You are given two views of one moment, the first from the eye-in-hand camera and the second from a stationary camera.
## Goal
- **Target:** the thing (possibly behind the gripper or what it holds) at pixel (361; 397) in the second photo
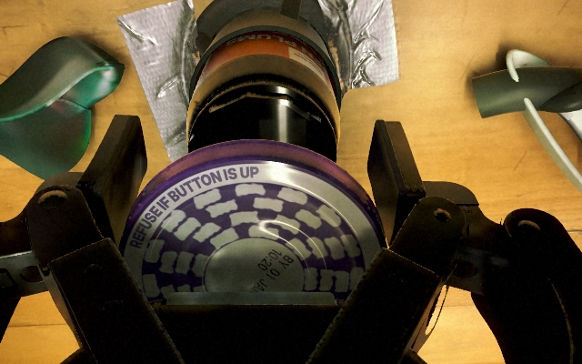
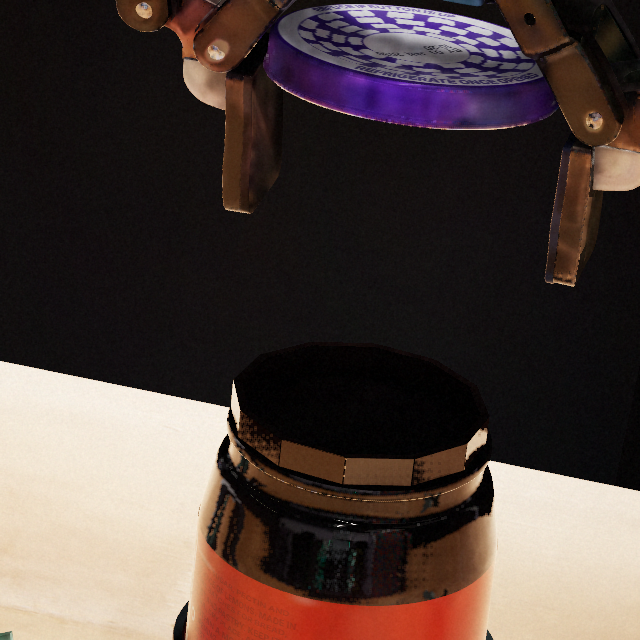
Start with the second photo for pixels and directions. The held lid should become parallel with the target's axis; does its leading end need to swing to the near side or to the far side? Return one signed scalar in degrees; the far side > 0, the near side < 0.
+4
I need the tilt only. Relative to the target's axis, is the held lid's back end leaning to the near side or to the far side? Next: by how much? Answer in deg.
Far side, 4 degrees
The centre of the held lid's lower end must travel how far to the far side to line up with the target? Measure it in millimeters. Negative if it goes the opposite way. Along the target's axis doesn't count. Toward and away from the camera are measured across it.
-11.4
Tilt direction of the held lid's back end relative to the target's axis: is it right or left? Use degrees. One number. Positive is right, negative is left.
+1
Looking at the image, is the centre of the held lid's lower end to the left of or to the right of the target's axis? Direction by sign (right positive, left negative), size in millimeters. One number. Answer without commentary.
+3.2
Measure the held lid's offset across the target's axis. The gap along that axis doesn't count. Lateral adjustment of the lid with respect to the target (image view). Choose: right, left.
Left
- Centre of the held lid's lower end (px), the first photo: (255, 260)
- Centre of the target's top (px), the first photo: (261, 166)
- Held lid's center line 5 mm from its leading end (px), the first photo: (255, 272)
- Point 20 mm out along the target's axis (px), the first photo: (260, 192)
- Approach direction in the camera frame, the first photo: [-0.03, -0.50, 0.87]
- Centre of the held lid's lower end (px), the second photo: (411, 82)
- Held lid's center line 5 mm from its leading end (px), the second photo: (414, 61)
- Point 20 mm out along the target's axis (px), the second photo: (370, 319)
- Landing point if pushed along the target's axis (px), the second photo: (377, 377)
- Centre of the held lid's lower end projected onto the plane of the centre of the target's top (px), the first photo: (262, 139)
